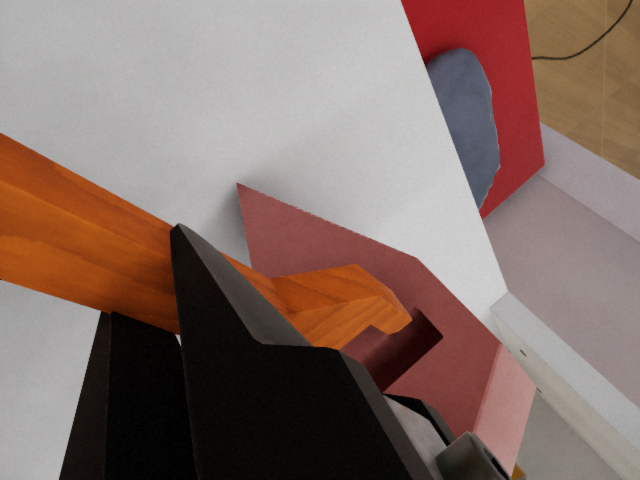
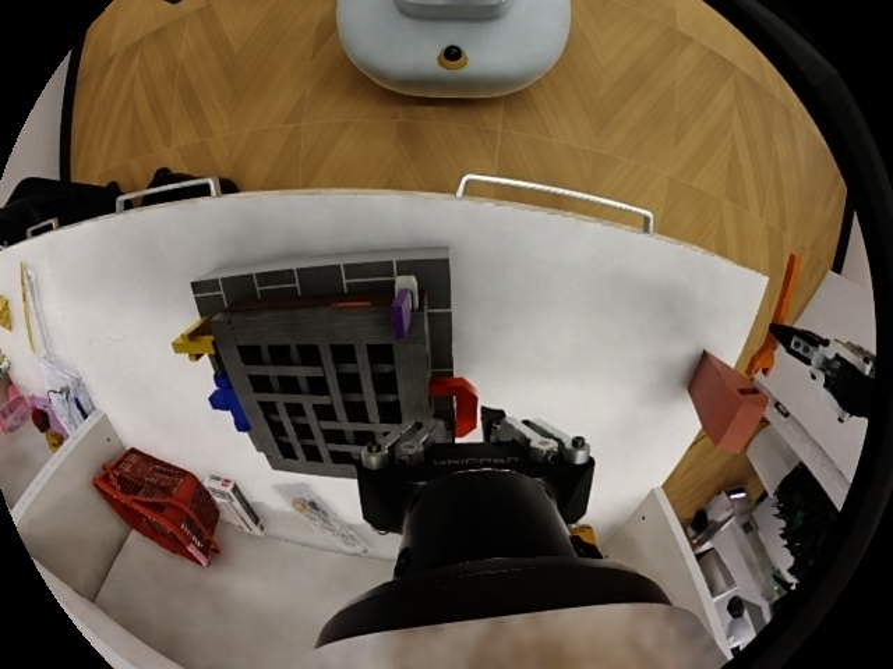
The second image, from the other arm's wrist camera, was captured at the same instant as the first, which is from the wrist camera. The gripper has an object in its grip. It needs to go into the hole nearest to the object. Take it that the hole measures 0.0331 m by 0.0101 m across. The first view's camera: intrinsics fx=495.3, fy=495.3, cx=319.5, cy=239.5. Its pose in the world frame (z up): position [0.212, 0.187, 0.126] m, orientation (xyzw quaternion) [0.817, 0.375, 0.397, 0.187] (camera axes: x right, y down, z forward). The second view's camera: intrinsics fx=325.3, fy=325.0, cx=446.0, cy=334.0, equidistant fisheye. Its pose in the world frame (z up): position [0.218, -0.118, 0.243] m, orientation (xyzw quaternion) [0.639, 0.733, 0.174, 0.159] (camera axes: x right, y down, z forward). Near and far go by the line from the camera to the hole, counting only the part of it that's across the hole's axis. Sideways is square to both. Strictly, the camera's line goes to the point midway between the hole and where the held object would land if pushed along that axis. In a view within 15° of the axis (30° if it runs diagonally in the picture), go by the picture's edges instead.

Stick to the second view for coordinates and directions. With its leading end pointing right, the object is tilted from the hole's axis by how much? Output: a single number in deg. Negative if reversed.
1

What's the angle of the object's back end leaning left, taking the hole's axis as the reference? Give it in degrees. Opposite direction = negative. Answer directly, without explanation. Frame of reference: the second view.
1

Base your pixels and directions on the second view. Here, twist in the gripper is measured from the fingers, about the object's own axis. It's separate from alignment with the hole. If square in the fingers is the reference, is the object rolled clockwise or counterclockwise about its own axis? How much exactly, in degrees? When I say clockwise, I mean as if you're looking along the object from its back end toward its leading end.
3° clockwise

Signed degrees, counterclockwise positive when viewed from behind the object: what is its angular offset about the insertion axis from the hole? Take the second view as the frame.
-5

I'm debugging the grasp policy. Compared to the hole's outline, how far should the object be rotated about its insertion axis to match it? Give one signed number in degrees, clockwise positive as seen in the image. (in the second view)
-5°
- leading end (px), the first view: (342, 352)
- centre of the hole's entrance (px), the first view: (376, 369)
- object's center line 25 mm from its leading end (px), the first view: (270, 322)
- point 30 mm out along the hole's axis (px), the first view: (312, 337)
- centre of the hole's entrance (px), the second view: (748, 391)
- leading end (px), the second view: (756, 375)
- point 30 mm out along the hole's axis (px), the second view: (761, 363)
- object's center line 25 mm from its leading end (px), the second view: (766, 351)
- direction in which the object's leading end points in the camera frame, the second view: [0.00, 0.89, 0.46]
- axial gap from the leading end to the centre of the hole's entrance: 17.9 mm
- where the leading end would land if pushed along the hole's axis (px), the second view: (748, 391)
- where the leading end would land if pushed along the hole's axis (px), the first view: (376, 370)

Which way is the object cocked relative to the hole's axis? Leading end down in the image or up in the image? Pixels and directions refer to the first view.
up

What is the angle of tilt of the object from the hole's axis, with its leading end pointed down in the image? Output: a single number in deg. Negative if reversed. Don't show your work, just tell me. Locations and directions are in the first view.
-2
